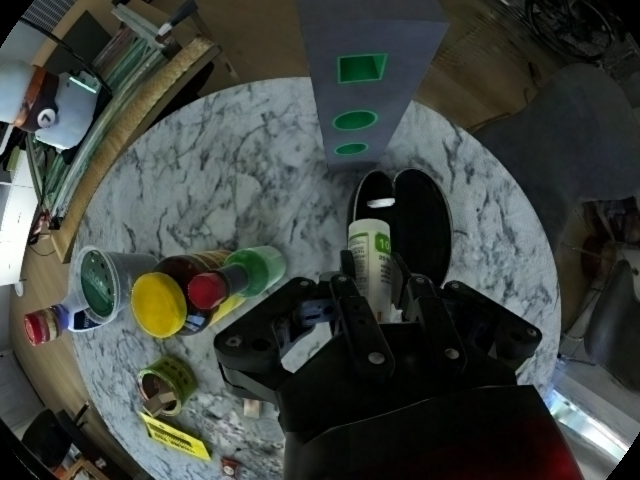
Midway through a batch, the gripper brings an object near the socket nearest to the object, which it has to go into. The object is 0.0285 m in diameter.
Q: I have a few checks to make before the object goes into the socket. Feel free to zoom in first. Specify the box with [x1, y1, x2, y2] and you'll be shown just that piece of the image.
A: [230, 60, 520, 350]
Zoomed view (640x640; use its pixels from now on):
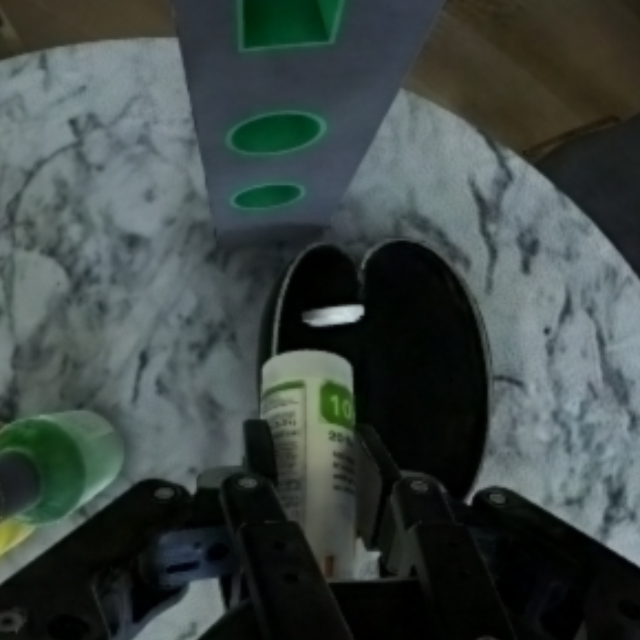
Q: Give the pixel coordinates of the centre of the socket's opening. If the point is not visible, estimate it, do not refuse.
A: (275, 134)
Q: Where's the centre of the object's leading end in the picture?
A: (307, 371)
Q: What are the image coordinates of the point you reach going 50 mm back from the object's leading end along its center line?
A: (306, 530)
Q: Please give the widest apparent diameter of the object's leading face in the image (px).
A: 90 px
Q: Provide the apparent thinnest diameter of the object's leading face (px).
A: 40 px
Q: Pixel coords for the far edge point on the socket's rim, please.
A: (278, 151)
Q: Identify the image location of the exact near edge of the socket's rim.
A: (272, 115)
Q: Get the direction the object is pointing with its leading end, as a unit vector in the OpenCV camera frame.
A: [0.07, -0.91, 0.40]
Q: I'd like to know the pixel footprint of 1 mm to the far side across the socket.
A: 1.2
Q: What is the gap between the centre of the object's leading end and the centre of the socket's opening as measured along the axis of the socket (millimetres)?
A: 79.6 mm
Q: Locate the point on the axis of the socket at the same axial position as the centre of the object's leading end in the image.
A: (314, 370)
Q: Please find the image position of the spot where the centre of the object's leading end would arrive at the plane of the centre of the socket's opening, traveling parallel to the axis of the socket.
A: (268, 136)
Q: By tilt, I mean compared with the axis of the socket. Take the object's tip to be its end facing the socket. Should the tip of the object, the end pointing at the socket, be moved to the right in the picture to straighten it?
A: No
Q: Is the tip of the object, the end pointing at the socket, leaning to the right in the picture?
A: Yes
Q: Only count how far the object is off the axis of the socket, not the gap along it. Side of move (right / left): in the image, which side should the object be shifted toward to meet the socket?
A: Right
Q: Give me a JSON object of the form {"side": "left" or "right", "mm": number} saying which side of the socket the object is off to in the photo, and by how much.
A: {"side": "left", "mm": 2.5}
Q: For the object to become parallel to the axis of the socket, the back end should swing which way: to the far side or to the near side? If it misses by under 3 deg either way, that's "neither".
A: Far side
